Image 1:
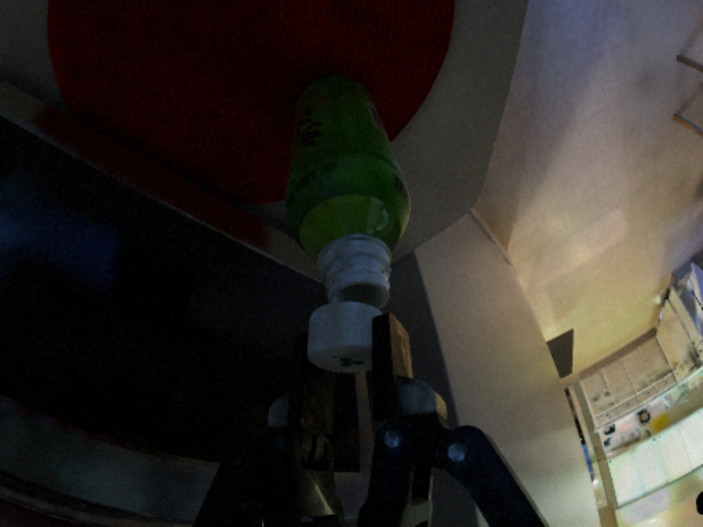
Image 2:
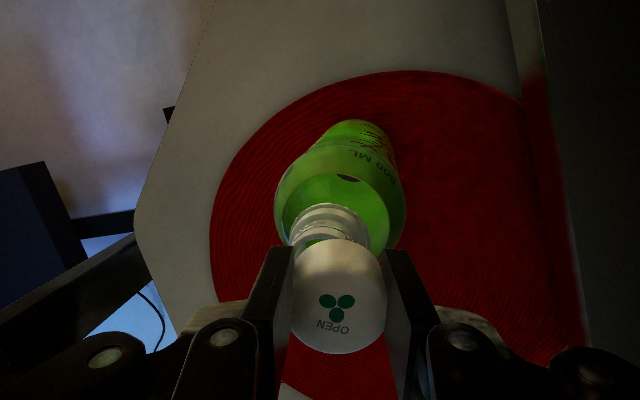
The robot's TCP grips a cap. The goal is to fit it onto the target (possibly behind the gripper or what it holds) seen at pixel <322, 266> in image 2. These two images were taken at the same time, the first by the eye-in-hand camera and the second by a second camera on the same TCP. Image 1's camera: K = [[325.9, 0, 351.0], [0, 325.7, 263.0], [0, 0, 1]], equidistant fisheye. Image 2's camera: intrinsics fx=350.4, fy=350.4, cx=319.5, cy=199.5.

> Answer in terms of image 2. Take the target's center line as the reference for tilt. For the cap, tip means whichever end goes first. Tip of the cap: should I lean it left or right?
Right.
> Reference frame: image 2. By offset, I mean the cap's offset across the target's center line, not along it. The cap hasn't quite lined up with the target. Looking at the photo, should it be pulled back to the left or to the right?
It should be pulled back to the left.
